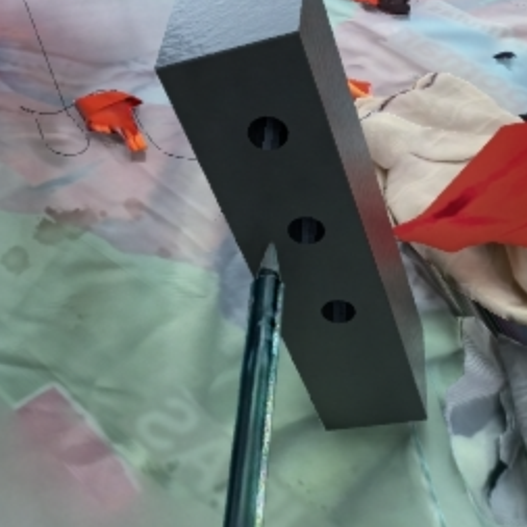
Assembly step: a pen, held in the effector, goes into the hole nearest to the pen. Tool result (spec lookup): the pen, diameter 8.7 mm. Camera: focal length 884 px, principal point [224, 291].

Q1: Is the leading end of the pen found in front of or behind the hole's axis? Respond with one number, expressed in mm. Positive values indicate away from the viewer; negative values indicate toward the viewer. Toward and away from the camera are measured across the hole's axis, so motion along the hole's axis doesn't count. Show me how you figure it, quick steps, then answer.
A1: Leading end at [272, 240], hole at [306, 230]
Gap along the axis ≈ 5.6 mm
Pushed straight in, it lands at [273, 226]
Its miss has a component of 1.6 px toward the viewer
Scale that way ≈ 2.74 px/mm
Offset = 1.6 / 2.74 = 0.6 mm
Final answer: -0.6
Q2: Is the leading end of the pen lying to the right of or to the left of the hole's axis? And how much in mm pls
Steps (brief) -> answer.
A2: Leading end at [272, 240], hole at [306, 230]
Gap along the axis ≈ 5.6 mm
Pushed straight in, it lands at [273, 226]
Its miss has a component of 32.8 px to the left
Scale that way ≈ 3.72 px/mm
Offset = 32.8 / 3.72 = 8.8 mm
Final answer: 8.8 mm left
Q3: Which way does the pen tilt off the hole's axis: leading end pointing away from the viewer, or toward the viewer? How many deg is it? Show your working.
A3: Leading end at [272, 240]
50 mm back along its center line: [255, 408]
If it were straight, that would be at [254, 391]
The difference has a component of 18.2 px away from the viewer
At about 2.59 px/mm, that's 18.2 / 2.59 = 7.0 mm
Its tail end leans asin(7.0 / 50) = 8° that way, so its leading end points toward the viewer
Final answer: 8° toward
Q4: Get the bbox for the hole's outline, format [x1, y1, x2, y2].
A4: [287, 216, 325, 244]
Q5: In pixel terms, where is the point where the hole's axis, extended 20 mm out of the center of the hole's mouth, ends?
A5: [302, 284]
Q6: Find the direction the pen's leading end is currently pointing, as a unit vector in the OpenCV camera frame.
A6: [0.11, -0.81, 0.57]
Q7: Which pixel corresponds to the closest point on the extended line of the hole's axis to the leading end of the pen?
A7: [305, 245]
